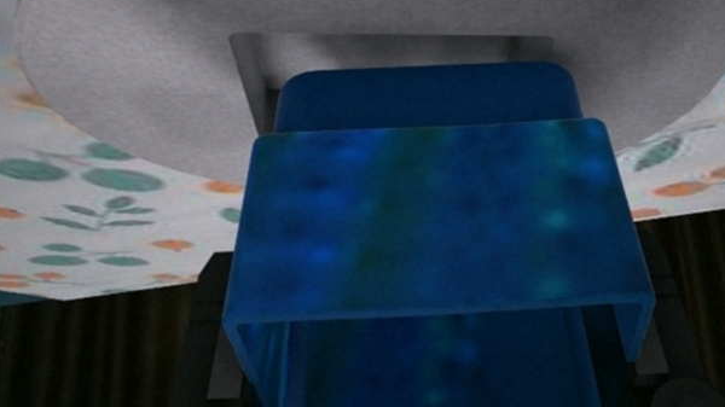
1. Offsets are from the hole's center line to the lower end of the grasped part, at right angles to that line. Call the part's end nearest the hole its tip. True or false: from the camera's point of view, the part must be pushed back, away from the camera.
False
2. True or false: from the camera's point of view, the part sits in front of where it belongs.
False
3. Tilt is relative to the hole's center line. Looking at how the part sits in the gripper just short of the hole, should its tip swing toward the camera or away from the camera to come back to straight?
Its tip should swing 23° toward the camera.
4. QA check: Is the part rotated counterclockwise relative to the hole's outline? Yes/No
Yes
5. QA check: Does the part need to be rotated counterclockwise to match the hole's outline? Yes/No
No
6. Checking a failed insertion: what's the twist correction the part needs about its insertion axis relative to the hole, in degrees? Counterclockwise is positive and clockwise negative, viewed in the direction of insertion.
-6°
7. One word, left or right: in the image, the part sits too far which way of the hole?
right
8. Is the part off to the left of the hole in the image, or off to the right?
It's off to the right.
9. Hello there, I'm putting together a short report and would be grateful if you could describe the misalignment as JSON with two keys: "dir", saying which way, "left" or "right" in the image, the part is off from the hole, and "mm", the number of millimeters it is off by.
{"dir": "right", "mm": 8.4}
